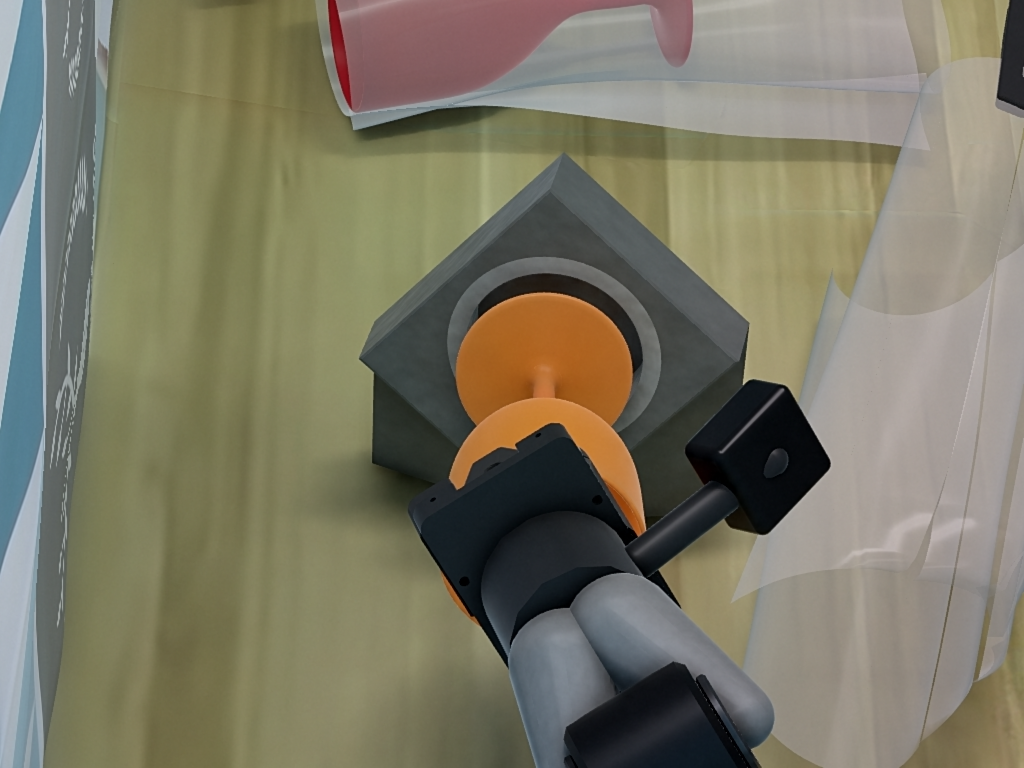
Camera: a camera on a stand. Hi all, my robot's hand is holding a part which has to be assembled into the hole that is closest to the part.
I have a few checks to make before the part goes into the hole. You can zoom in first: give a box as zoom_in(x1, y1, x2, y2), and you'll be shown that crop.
zoom_in(390, 150, 710, 470)
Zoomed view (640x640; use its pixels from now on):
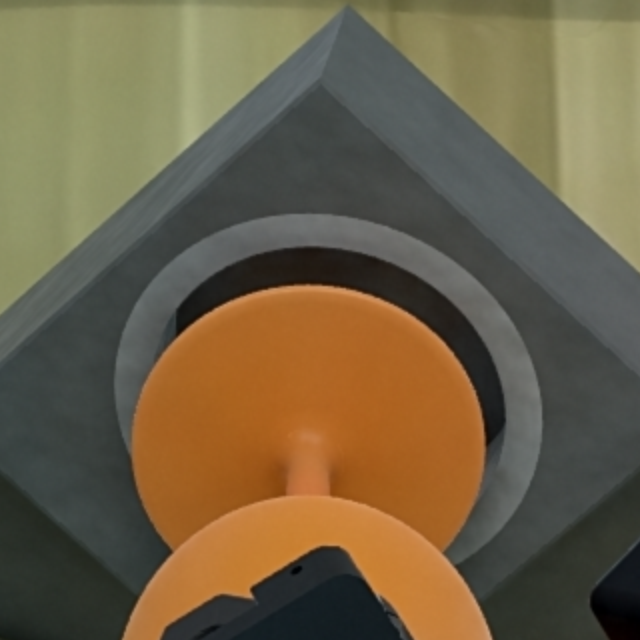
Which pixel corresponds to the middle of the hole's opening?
(327, 405)
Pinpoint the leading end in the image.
(308, 445)
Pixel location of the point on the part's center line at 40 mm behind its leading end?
(307, 526)
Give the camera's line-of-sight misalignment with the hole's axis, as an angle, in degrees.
31.4°
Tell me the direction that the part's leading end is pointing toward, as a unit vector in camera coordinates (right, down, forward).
[0.01, -0.43, 0.90]
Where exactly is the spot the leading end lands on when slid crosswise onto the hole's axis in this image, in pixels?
(316, 435)
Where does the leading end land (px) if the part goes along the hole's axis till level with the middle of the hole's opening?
(319, 414)
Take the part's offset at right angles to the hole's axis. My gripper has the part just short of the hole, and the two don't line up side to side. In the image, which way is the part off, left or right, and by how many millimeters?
Left, 1.1 mm
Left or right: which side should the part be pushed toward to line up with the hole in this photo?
right
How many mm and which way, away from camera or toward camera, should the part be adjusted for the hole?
2.9 mm toward the camera.
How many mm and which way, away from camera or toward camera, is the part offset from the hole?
2.9 mm away from the camera.
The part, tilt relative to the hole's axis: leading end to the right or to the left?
Left
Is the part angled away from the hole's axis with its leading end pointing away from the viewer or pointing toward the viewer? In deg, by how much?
Away, 7.8°
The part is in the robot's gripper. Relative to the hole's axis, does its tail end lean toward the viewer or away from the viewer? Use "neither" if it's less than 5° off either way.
Toward
